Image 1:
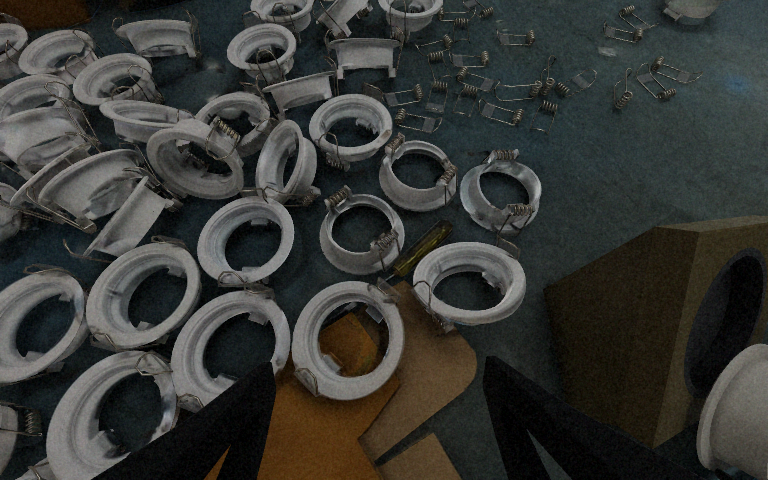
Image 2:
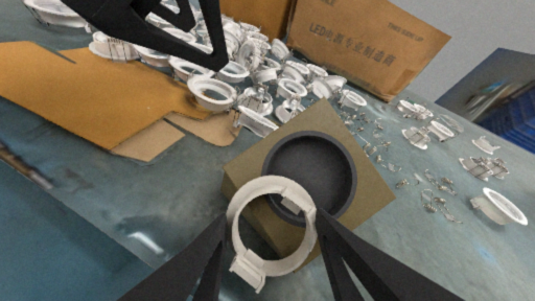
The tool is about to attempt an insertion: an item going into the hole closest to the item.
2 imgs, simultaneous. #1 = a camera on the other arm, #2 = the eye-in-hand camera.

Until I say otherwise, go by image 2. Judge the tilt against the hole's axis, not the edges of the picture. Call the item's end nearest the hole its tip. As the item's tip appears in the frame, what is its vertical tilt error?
Tip tilted down
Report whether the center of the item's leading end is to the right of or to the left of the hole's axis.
Left
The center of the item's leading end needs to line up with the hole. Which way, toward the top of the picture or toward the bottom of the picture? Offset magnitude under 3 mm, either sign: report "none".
Up
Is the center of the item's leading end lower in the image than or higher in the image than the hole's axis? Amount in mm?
Lower, 28.0 mm
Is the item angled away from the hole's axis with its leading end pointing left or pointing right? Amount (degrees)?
Right, 1 deg
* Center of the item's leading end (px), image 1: (736, 406)
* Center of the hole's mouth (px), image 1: (728, 325)
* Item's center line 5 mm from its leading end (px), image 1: (752, 414)
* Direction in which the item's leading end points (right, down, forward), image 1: [-0.34, -0.16, 0.93]
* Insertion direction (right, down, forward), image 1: [-0.41, -0.19, 0.89]
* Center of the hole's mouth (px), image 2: (309, 178)
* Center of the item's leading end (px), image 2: (271, 222)
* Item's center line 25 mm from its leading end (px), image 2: (273, 236)
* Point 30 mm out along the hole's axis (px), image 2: (324, 185)
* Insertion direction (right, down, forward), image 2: [-0.02, 0.05, 1.00]
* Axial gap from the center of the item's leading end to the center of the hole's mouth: 6.6 mm
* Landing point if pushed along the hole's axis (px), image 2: (271, 218)
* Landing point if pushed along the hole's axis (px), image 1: (716, 397)
